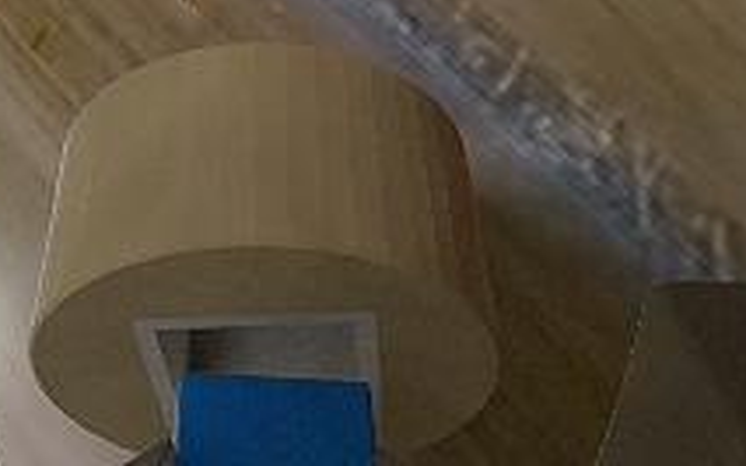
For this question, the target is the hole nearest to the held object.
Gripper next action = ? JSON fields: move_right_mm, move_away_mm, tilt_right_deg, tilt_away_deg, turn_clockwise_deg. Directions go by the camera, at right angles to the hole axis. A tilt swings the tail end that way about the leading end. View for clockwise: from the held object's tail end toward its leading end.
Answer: {"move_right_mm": -0.3, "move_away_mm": 3.6, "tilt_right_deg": -1, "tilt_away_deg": 0, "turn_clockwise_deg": -12}
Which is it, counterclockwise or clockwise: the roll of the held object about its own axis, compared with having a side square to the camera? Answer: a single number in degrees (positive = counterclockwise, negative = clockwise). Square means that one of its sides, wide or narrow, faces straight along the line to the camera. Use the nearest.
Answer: -6.3
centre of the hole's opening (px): [263, 374]
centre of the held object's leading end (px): [266, 418]
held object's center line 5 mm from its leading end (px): [266, 459]
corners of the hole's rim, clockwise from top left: [153, 329], [355, 322], [364, 416], [183, 421]
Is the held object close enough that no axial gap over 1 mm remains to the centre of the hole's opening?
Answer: no
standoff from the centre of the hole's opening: 7.4 mm
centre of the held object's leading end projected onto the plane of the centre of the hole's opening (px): [265, 362]
